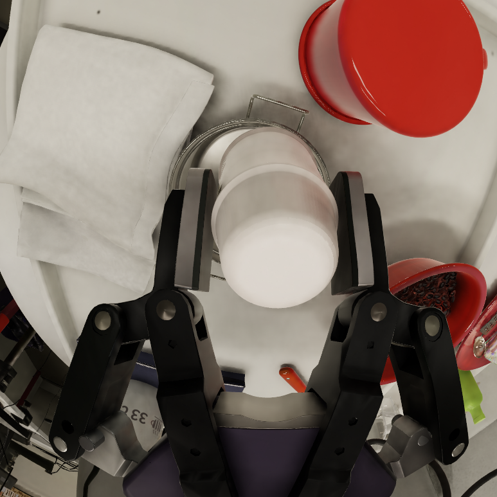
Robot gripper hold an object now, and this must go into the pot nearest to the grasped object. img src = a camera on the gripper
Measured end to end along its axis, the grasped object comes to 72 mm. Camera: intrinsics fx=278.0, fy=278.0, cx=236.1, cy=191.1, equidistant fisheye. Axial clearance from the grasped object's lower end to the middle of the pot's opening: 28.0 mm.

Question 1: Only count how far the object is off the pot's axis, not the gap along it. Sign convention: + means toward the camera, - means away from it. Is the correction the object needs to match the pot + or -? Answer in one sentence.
The correction is -.

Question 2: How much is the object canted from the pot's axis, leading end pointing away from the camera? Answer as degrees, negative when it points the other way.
1

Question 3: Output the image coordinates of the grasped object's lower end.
(268, 175)

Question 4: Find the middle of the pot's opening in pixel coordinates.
(249, 202)

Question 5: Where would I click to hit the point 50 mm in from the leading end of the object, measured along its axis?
(275, 228)

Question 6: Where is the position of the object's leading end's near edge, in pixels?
(266, 126)

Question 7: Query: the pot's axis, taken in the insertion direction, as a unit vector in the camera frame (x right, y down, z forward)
[0.06, -0.37, 0.93]

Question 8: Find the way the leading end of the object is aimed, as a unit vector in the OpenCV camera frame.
[0.06, -0.36, 0.93]

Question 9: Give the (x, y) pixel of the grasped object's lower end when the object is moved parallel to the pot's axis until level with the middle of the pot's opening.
(265, 159)

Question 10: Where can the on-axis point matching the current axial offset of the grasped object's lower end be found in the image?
(249, 225)
